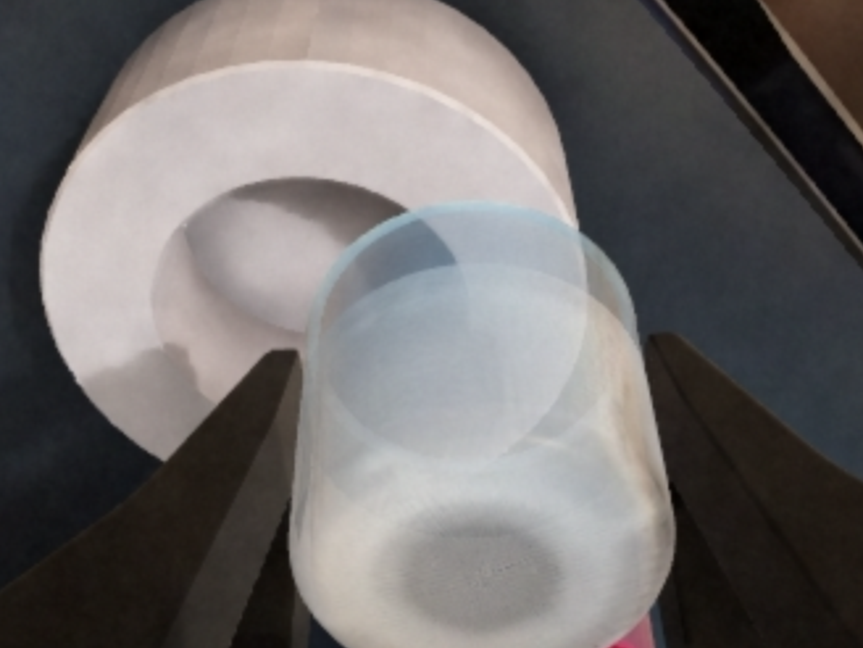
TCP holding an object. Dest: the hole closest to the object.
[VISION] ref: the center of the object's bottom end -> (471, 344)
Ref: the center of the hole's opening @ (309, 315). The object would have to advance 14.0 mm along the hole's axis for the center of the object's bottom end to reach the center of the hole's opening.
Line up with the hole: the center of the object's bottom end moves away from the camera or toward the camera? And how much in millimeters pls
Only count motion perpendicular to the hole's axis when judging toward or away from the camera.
8.0 mm away
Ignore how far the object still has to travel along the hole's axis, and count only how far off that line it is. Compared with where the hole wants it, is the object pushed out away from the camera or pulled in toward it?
Pulled in
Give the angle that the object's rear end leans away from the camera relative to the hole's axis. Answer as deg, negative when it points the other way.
-4
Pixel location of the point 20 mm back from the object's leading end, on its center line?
(478, 464)
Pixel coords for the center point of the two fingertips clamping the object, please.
(474, 391)
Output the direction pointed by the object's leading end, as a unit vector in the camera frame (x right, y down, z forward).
[-0.01, -0.38, 0.93]
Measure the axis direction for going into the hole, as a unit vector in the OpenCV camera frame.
[0.00, -0.44, 0.90]
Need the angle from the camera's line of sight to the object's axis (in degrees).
34
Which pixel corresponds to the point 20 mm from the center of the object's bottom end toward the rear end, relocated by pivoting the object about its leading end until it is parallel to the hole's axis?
(476, 474)
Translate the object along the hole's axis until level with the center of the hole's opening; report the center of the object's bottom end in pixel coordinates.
(468, 269)
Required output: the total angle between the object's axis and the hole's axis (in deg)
4
